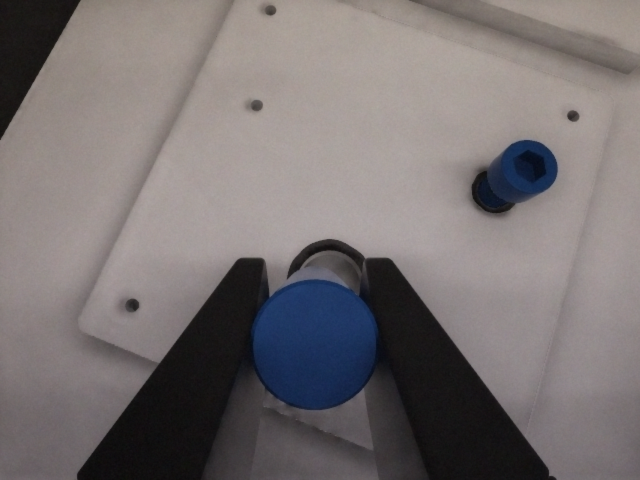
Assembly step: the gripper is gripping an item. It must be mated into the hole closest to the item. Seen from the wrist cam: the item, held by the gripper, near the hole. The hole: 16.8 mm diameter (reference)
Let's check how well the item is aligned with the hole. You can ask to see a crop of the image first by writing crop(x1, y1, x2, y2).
crop(190, 190, 420, 420)
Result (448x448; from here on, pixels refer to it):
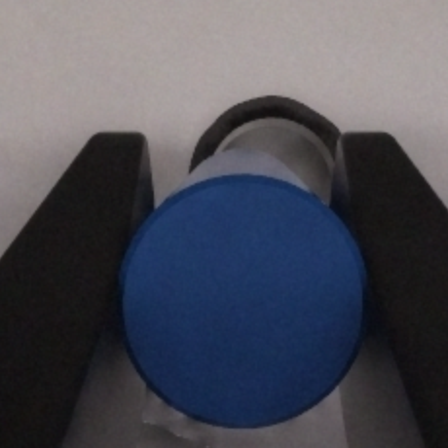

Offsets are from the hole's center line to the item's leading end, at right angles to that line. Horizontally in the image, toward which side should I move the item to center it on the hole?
The right.

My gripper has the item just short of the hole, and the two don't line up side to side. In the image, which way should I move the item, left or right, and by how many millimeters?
Right, 4.0 mm

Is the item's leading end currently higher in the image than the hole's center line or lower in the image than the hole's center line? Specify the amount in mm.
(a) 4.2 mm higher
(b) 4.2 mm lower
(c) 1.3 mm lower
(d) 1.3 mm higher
b

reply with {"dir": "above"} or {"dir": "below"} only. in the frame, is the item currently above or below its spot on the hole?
{"dir": "below"}

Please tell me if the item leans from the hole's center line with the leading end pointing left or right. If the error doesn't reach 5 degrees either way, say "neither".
neither

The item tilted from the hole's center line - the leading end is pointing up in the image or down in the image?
Up
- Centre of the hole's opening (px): (273, 181)
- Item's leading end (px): (241, 212)
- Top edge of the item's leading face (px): (242, 148)
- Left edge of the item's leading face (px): (177, 212)
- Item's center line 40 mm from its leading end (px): (242, 273)
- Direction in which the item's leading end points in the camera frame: [-0.02, 0.03, 1.00]

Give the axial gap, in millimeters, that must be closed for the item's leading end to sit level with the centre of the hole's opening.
Hard to tell when looking along the axis: about 2 to 13 mm. A side view would settle it.
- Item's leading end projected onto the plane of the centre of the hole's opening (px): (242, 214)
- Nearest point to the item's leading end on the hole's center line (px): (274, 178)
